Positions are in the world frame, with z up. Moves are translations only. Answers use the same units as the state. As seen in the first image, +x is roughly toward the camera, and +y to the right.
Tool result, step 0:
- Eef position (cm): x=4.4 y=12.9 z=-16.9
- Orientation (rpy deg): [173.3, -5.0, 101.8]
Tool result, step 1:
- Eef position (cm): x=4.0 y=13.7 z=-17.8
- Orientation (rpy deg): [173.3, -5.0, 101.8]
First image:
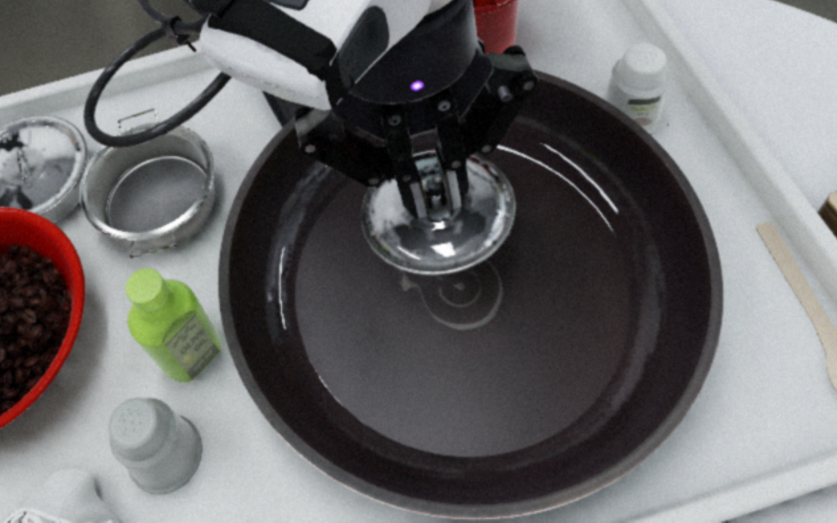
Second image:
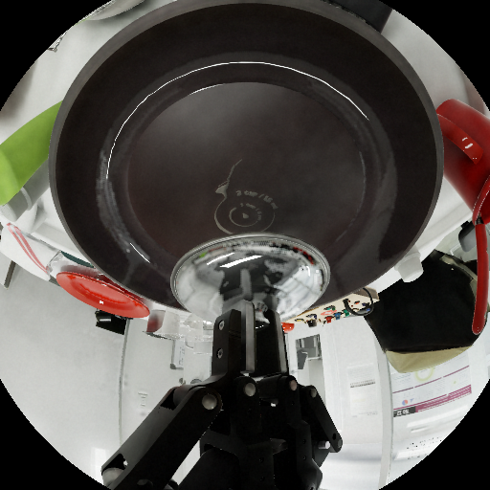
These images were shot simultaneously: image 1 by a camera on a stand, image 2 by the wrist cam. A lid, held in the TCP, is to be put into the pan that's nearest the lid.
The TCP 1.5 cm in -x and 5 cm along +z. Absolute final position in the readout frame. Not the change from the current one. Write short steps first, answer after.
Now at x=4.0 y=13.7 z=-17.8
Move by x=-1.5 y=0.0 z=5.0
x: 4.0 - 1.5 = 2.5
y: 13.7 + 0.0 = 13.7
z: -17.8 + 5.0 = -12.8
Final answer: x=2.5 y=13.7 z=-12.8

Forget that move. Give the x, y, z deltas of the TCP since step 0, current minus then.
x=-0.4 y=0.8 z=-0.9

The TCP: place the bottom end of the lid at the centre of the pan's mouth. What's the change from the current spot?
x=1.0 y=1.2 z=-3.1
